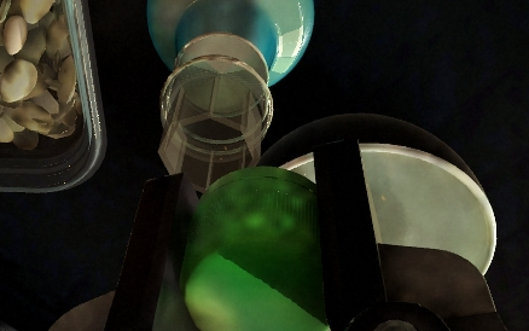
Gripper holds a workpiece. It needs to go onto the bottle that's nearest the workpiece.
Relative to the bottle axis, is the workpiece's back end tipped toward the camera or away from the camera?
Toward
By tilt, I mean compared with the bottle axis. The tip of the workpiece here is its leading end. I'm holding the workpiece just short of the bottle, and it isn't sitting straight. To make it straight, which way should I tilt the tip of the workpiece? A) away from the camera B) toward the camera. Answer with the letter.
B
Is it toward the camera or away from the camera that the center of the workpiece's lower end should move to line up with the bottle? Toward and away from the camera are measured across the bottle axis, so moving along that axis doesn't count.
Away
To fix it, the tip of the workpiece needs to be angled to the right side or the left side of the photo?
It needs to be angled to the left side.
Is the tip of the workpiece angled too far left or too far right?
Too far right
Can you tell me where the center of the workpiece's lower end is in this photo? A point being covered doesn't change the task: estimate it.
(264, 225)
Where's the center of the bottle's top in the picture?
(208, 155)
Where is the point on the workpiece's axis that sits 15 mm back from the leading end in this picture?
(261, 284)
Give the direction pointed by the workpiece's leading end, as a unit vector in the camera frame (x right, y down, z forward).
[0.10, -0.55, 0.83]
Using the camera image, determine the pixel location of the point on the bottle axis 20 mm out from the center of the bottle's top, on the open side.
(198, 221)
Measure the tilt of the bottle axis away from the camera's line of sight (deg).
36.4°
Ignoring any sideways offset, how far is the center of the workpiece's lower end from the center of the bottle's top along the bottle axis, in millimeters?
20.7 mm
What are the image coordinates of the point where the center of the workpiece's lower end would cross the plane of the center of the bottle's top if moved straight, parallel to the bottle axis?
(266, 156)
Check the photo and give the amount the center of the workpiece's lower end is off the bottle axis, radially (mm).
11.8 mm
